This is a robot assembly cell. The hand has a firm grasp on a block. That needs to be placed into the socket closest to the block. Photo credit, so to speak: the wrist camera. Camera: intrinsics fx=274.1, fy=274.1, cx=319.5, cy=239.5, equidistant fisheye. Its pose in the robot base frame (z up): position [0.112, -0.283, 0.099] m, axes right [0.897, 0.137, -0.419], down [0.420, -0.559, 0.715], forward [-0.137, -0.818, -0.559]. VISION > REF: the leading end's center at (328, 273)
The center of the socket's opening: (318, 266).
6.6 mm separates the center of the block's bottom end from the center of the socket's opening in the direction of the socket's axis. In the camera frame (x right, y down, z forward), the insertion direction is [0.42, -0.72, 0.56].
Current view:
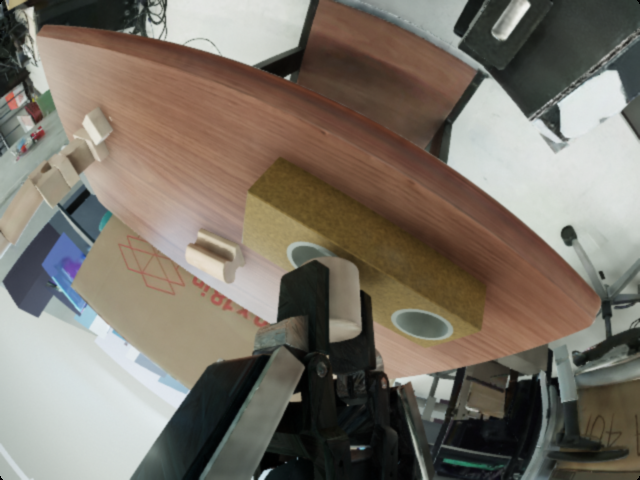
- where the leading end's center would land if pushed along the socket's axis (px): (333, 262)

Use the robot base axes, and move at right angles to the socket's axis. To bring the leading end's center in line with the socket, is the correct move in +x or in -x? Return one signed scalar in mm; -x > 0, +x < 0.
6.9

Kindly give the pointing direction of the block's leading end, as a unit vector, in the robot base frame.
[-0.40, -0.08, -0.91]

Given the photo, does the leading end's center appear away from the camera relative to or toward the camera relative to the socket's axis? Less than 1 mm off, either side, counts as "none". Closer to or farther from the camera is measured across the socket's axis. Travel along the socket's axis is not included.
toward

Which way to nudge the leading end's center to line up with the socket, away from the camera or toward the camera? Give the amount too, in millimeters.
away, 10.6 mm

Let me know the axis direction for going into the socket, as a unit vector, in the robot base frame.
[0.00, 0.00, -1.00]

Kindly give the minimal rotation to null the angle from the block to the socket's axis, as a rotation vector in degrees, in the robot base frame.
[5, -23, 0]
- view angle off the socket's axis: 61 degrees
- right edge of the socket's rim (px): (344, 280)

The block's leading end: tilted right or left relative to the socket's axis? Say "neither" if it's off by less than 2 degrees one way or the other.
left

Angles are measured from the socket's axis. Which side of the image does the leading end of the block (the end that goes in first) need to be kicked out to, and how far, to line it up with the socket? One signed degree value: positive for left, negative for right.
-23°
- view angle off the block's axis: 58 degrees
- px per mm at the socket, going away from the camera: 0.9
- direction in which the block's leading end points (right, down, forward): [0.02, -0.78, 0.63]

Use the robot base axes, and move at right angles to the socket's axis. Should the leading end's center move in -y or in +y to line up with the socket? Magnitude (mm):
-y, 10.0 mm

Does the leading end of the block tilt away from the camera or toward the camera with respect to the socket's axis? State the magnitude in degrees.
away, 7 degrees

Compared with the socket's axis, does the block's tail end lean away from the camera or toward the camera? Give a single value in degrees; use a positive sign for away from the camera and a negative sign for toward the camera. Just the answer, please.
-7
